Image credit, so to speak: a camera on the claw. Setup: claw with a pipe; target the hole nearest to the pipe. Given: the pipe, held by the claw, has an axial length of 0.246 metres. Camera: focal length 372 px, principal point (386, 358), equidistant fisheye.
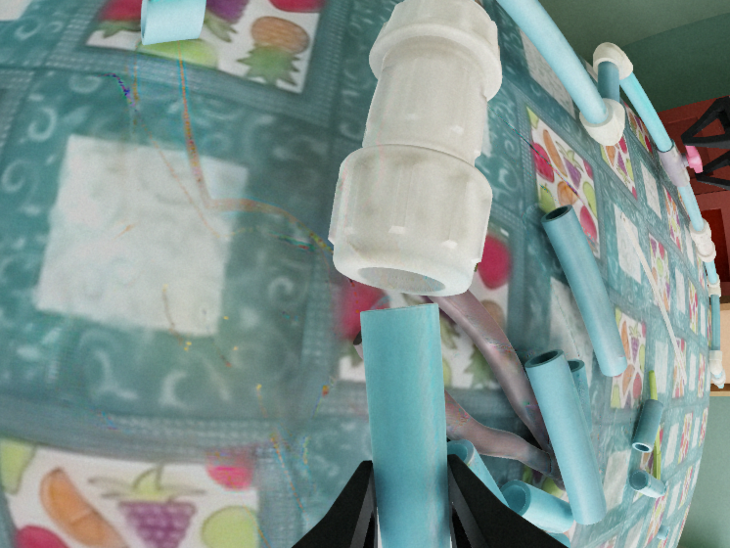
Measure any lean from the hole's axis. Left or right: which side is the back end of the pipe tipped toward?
Right
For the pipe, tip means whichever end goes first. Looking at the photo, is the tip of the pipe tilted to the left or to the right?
To the left.
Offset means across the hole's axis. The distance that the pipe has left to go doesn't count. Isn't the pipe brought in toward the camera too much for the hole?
No
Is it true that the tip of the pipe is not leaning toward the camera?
No
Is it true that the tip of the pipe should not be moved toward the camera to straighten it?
Yes
